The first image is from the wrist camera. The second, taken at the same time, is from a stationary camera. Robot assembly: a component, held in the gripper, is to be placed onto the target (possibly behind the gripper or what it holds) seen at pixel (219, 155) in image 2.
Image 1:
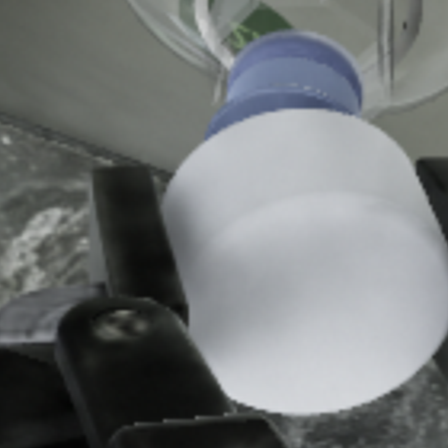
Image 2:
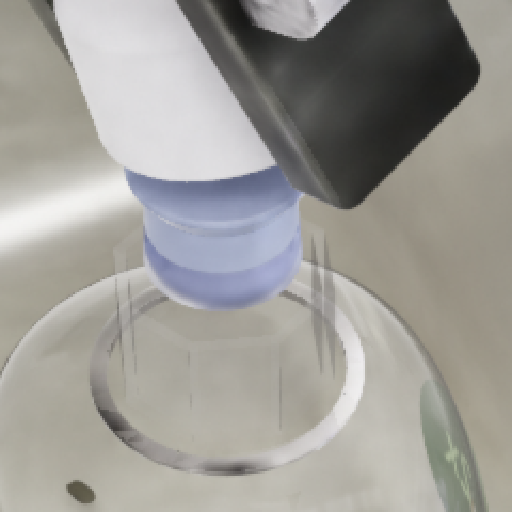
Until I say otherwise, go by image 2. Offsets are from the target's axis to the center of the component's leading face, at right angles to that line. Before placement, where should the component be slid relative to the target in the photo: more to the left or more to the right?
It should be slid more to the left.

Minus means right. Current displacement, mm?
-2.6 mm

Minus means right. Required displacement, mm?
2.6 mm

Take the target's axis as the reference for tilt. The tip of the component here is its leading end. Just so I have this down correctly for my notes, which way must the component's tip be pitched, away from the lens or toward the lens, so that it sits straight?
Away

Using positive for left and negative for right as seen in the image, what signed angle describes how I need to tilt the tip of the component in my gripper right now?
14°

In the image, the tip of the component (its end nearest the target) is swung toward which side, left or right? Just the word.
right

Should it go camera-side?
Yes.

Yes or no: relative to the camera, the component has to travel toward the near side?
Yes

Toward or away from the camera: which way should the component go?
Toward the camera
